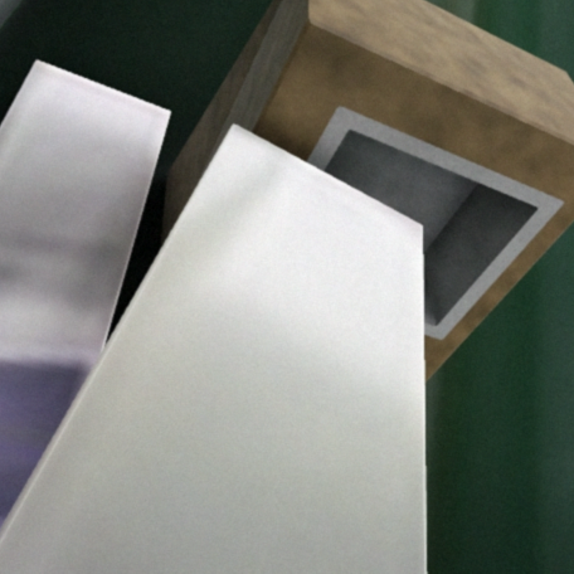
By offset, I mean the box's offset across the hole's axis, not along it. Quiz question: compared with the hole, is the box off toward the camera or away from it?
Toward it
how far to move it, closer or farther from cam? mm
farther, 8.2 mm
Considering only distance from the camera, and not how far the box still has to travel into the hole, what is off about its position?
It is too close to the camera
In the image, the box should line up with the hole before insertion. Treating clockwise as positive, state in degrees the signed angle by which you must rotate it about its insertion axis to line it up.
-2°
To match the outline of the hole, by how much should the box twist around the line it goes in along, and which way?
Anticlockwise, 2°.
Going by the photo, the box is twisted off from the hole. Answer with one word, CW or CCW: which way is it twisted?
CW
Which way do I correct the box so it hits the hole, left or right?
right
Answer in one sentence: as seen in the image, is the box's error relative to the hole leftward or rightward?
Its error is leftward.
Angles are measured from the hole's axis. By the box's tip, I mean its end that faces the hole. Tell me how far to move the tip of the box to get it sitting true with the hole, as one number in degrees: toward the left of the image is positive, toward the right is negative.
7°
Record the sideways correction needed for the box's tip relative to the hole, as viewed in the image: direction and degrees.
Left, 7°
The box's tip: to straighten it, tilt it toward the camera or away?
Toward, by 8°.
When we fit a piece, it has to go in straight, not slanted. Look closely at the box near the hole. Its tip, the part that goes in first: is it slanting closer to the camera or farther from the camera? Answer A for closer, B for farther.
B
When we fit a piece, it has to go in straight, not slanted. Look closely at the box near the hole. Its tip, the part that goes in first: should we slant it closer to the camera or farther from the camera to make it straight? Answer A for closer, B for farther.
A
